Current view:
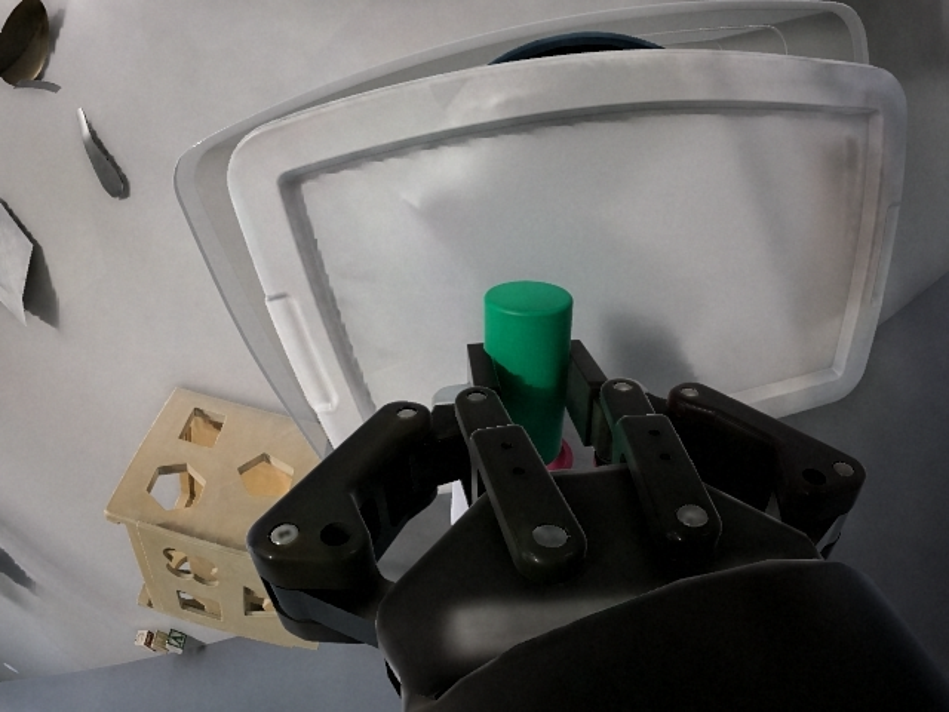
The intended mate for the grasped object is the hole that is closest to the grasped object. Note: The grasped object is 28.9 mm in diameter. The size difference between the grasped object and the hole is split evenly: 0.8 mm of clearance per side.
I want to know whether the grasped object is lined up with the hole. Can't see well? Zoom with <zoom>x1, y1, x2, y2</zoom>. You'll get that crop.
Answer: <zoom>400, 270, 660, 530</zoom>
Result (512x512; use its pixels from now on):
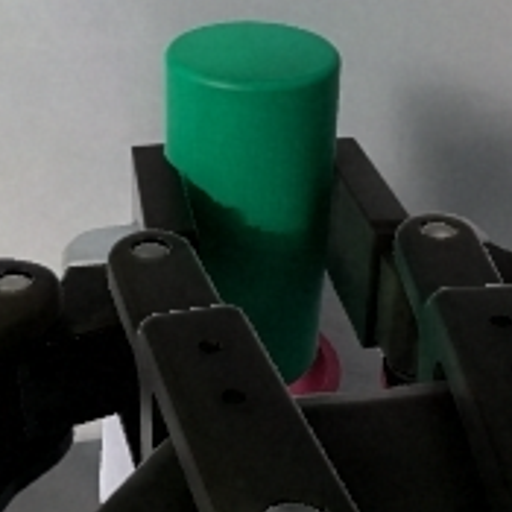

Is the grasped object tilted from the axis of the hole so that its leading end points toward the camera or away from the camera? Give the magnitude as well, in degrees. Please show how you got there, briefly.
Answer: Leading end at (242, 349)
50 mm back along its center line: (251, 113)
If it were straight, that would be at (281, 123)
The difference has a component of 6.9 px away from the camera
At about 2.89 px/mm, that's 6.9 / 2.89 = 2.4 mm
Its rear end leans asin(2.4 / 50) = 3° that way, so its leading end points toward the camera
Answer: toward, 3°

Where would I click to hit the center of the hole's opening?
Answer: (251, 360)

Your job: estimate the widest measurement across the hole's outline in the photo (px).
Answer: 155 px

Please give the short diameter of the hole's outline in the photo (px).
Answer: 105 px

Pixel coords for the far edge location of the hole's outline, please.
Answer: (260, 311)

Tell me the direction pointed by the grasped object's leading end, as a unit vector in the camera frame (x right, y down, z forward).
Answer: [0.02, 0.88, 0.48]

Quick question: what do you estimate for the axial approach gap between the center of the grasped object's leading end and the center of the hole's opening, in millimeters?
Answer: 2.8 mm

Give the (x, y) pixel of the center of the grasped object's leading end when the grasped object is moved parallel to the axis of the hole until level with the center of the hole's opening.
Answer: (240, 359)
